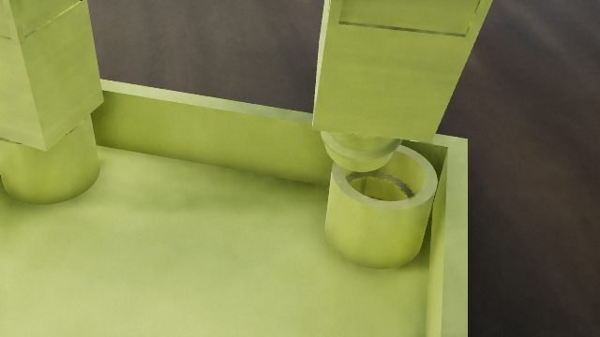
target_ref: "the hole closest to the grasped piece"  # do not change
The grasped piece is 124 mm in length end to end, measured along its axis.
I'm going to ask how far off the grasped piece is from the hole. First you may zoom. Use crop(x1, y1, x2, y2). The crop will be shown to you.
crop(210, 0, 480, 270)
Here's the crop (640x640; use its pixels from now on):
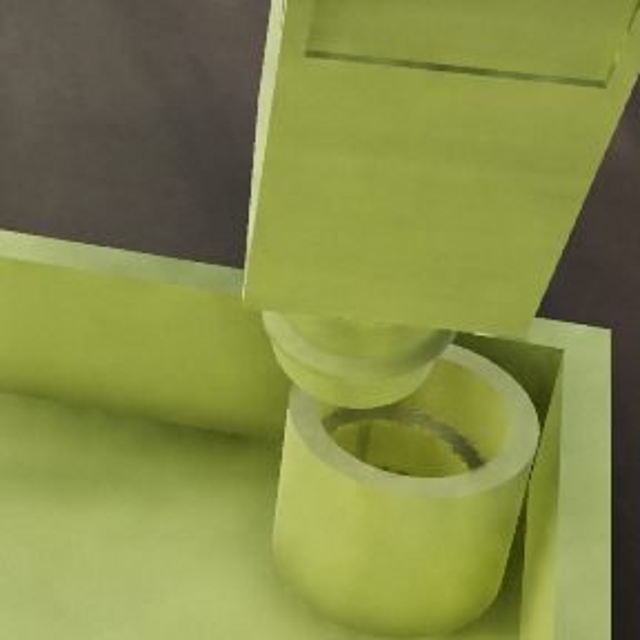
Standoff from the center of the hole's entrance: 10.3 mm
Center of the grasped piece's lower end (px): (353, 340)
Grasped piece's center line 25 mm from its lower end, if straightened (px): (379, 165)

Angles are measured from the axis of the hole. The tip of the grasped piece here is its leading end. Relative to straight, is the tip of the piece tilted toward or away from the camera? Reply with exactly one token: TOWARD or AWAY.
AWAY

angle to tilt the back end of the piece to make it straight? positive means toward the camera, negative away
-18°
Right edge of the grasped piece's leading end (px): (436, 357)
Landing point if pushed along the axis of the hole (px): (344, 404)

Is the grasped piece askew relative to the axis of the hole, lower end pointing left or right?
Left

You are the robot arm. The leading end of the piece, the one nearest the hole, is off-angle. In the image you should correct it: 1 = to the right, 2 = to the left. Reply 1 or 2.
1
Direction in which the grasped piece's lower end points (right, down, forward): [-0.07, 0.53, 0.85]
